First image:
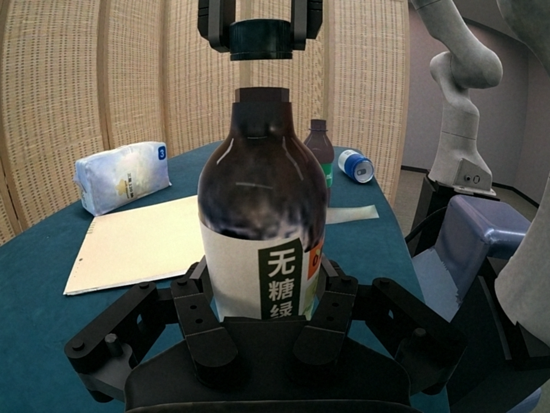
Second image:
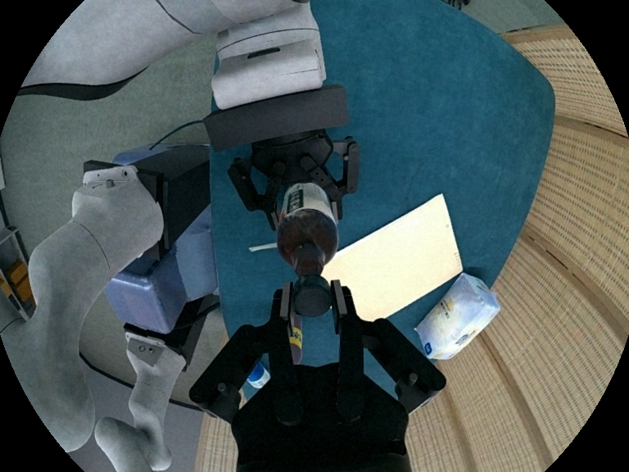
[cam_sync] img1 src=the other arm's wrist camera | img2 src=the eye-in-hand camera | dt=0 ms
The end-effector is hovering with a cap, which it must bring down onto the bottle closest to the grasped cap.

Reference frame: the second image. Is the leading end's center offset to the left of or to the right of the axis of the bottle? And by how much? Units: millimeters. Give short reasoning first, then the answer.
Leading end at (311, 289), bottle at (308, 270)
Gap along the axis ≈ 15.3 mm
Pushed straight on, it lands at (311, 277)
Its miss has a component of 2.0 px to the right
Scale that way ≈ 1.17 px/mm
Offset = 2.0 / 1.17 = 1.7 mm
Answer: 1.7 mm right
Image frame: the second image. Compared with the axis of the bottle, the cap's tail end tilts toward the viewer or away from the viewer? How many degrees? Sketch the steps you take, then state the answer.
If it were straight, the cap would be seen about 43° from end-on
It's seen about 32° from end-on
Its tail end leans 43 - 32 = 11° toward the viewer, so its leading end points away from the viewer
Answer: 11° toward
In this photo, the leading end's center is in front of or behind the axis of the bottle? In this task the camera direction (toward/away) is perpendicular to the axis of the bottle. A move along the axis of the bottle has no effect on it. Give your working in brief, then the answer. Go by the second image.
The second image: leading end at (311, 289), bottle at (308, 270)
The first image: leading end at (261, 59), bottle at (262, 88)
Let g be the gap along the axis, d the offset away from the second image's camera, and s the offset to the right in the second image
s ≈ 1.7 mm
In the second image it looks 15.8 mm out along the axis: 0.61 g + 0.79 d - 0.01 s = 15.8
In the first image it looks 14.7 mm out along the axis: 1.0 g - 0.07 d - 0.01 s = 14.7
Solving: g = 15.3 mm, d = 8.2 mm
Answer: Behind
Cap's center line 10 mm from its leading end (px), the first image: (260, 40)
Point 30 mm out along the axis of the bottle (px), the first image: (263, 27)
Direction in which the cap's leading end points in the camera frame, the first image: [0.01, 0.82, 0.57]
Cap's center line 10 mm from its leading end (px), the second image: (312, 296)
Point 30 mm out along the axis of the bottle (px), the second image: (309, 295)
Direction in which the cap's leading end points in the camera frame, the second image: [-0.05, -0.32, 0.95]
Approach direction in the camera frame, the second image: [-0.05, -0.48, 0.87]
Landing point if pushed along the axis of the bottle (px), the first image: (261, 89)
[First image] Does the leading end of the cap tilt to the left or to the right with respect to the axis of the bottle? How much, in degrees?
2° right
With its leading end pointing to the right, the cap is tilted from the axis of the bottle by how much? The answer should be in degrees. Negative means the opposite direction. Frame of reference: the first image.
+2
